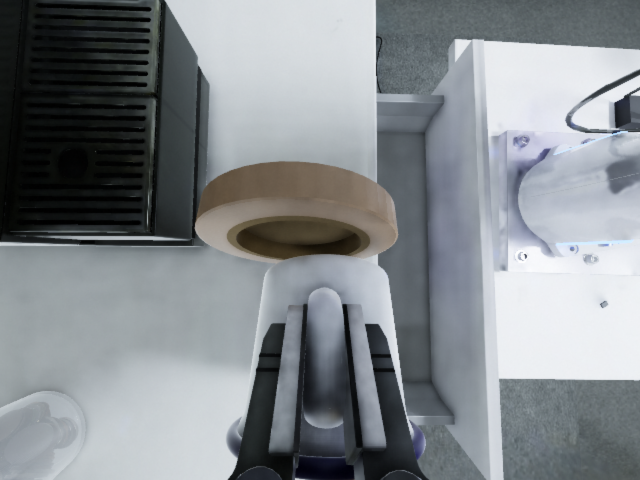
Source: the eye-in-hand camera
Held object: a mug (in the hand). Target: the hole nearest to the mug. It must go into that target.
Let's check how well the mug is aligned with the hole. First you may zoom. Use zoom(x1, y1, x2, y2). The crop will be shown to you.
zoom(170, 120, 530, 480)
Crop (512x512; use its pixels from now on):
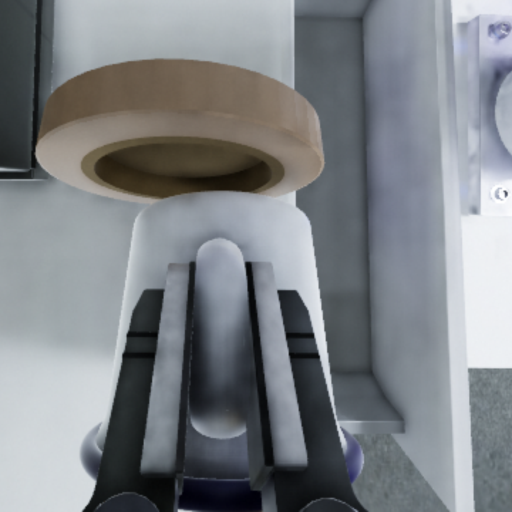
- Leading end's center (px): [221, 221]
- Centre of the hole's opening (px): [185, 178]
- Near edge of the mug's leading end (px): [227, 187]
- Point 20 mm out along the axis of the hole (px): [183, 219]
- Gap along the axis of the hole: 19.6 mm
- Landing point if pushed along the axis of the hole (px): [221, 182]
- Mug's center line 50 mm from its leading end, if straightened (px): [221, 338]

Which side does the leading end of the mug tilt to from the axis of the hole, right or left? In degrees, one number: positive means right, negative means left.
+1

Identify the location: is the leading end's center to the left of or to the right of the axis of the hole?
Right

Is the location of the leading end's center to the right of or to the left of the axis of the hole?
Right

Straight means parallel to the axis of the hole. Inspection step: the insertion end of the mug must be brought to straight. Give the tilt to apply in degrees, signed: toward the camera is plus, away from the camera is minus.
9°

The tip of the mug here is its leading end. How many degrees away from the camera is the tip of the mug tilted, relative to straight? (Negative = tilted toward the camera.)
9°

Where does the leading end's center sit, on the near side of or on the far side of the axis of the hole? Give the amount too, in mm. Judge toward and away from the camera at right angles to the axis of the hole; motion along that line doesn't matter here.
Unclear from this view: probably between 3.0 mm to the far side and 13.0 mm to the far side. I'd look again from closer, or from another side.
